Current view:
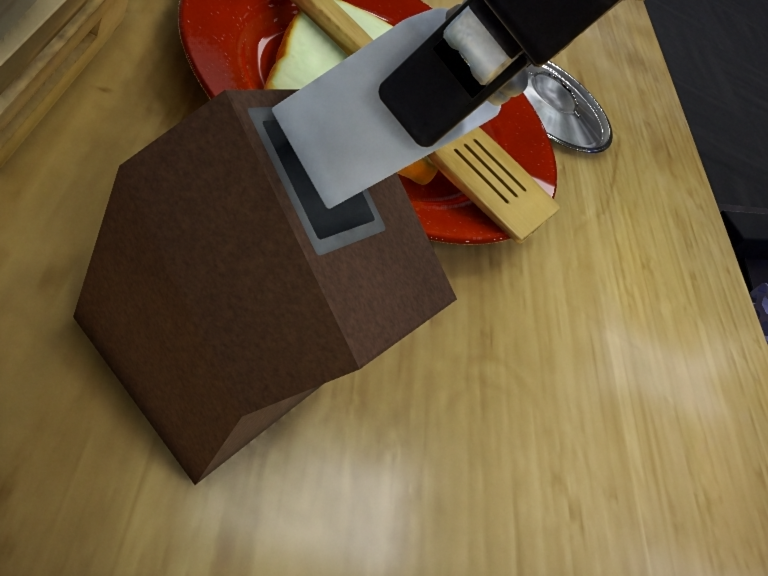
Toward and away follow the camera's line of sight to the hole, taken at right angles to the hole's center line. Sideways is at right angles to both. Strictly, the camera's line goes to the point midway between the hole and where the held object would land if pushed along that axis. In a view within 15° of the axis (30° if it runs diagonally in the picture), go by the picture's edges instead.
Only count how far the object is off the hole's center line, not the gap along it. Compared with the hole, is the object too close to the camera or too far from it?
Too far
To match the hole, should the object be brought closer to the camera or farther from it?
Closer
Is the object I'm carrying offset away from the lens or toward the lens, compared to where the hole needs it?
It's offset away from the lens.
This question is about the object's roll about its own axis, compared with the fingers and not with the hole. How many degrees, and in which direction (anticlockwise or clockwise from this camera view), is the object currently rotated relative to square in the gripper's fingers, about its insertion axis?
2°, clockwise
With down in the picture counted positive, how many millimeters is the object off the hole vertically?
-7 mm
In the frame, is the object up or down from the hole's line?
It's up from the line in the frame.
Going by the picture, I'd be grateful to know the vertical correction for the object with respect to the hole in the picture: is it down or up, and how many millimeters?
Down, 7 mm
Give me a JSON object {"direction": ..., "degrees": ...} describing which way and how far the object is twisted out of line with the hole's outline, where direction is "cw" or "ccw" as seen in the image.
{"direction": "ccw", "degrees": 7}
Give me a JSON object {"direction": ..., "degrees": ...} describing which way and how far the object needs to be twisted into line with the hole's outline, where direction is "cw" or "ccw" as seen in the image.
{"direction": "cw", "degrees": 7}
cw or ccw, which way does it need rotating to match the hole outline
cw
